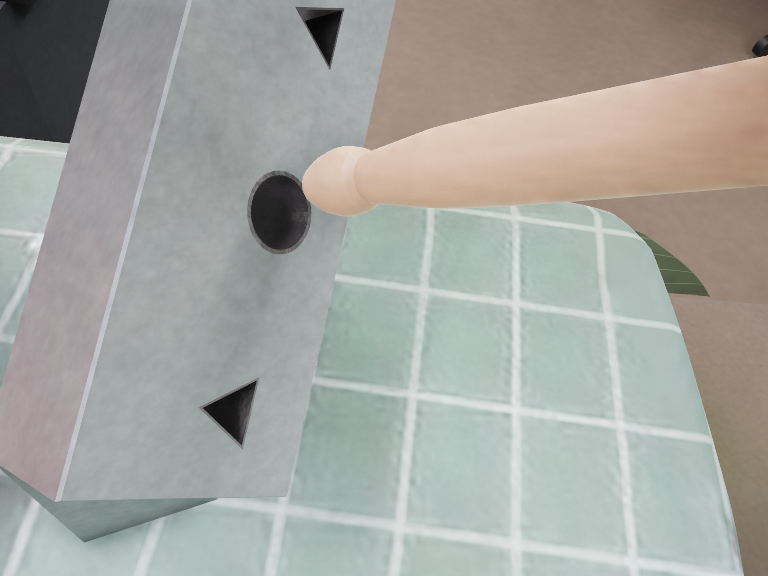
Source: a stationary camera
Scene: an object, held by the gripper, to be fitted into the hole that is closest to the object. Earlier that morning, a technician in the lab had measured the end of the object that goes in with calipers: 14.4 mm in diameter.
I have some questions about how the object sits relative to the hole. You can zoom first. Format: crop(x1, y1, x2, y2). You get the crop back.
crop(120, 20, 540, 440)
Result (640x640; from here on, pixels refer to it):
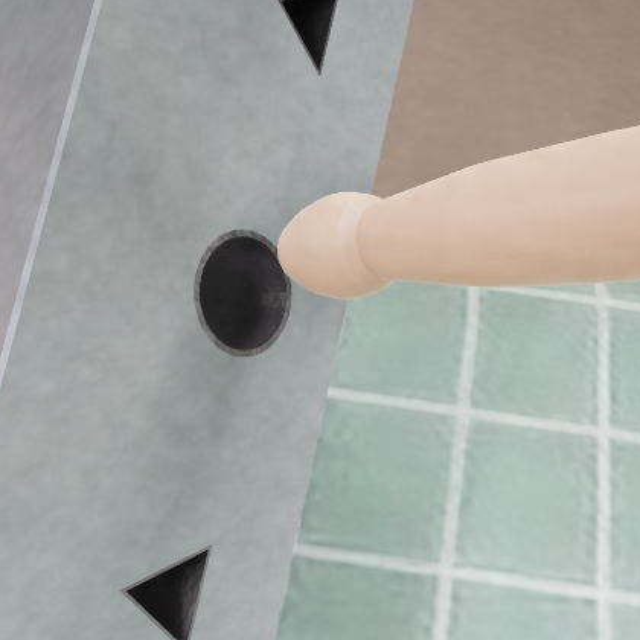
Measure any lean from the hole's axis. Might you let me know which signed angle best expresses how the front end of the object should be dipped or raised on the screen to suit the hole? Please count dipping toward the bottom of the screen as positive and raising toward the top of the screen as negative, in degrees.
-4°
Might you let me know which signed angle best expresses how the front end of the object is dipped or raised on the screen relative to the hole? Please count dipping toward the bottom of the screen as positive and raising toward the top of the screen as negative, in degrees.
+4°
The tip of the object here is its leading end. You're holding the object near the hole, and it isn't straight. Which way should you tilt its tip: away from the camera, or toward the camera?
toward
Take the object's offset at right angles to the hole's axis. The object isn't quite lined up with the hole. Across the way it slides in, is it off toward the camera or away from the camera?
toward
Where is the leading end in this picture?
(295, 253)
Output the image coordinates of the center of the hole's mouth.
(245, 293)
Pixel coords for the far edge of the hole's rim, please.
(286, 292)
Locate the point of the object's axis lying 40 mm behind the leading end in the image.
(515, 222)
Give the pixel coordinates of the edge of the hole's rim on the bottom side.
(247, 350)
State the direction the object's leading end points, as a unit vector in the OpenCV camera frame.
[-0.71, -0.02, 0.70]
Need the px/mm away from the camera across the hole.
5.0
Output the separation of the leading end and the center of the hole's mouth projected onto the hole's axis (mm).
12.9 mm
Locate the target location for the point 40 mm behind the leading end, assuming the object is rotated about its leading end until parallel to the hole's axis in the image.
(528, 245)
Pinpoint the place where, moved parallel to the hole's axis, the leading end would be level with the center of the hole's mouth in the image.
(237, 255)
